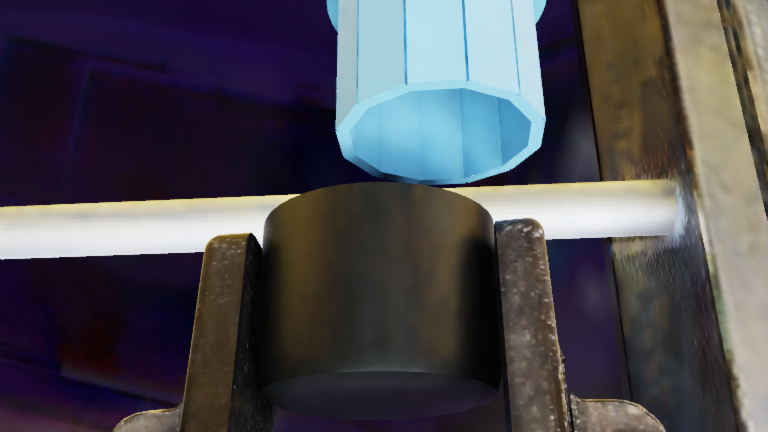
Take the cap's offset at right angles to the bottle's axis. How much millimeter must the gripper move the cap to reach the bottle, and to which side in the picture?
10.0 mm to the right
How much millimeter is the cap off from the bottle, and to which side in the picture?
10.0 mm to the left
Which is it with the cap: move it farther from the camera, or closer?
Move it closer to the camera, 13.2 mm.
